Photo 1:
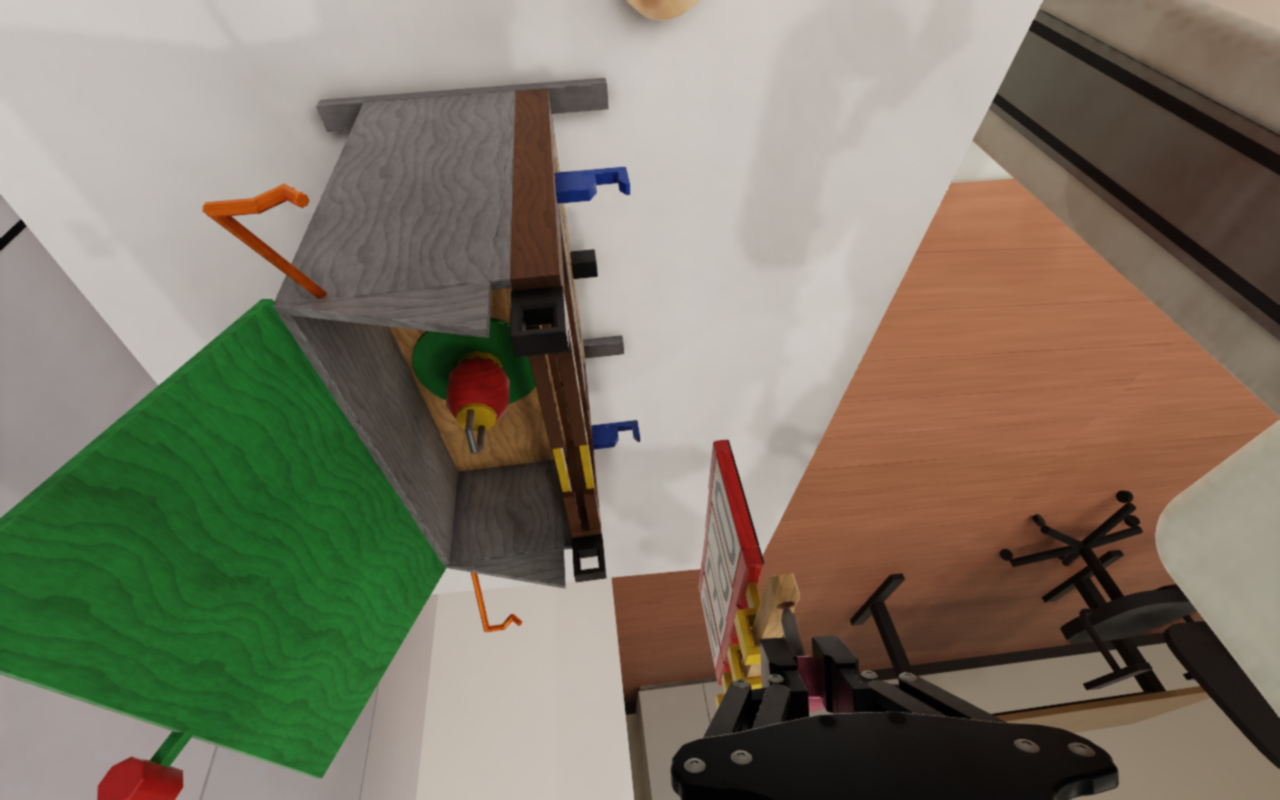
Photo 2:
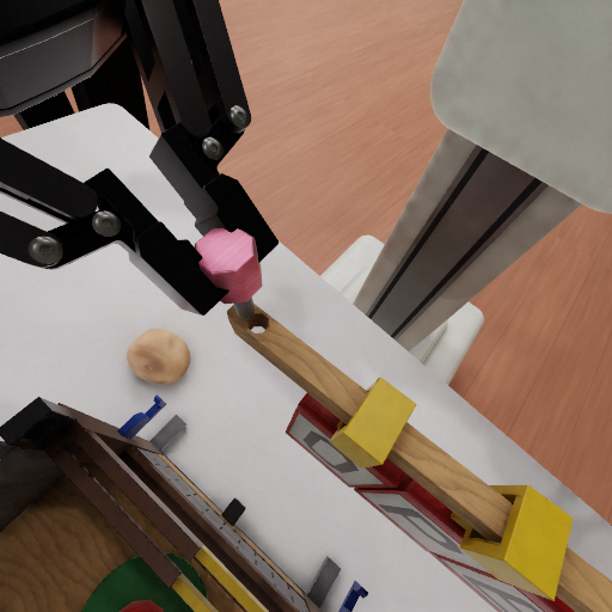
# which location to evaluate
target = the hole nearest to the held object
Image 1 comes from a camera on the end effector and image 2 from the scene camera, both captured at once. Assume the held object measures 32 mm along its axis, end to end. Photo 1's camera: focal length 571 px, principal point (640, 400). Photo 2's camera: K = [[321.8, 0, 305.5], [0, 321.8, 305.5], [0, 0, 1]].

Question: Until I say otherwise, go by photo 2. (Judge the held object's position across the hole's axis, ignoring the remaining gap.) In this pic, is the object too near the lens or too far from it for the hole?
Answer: Too far
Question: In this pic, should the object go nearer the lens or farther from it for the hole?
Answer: Nearer
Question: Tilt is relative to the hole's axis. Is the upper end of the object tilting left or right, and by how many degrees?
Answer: Left, 8 degrees
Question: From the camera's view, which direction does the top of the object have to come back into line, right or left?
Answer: Right
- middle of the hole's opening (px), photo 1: (785, 605)
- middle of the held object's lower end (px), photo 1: (786, 608)
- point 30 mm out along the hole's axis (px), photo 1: (812, 696)
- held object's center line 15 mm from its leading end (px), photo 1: (795, 651)
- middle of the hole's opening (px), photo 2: (258, 323)
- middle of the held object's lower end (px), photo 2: (248, 316)
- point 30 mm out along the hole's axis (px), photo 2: (259, 265)
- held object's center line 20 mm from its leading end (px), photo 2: (235, 279)
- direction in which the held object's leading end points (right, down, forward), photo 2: [0.01, 0.48, 0.88]
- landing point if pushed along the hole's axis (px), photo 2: (248, 319)
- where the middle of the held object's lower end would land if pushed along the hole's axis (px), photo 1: (784, 602)
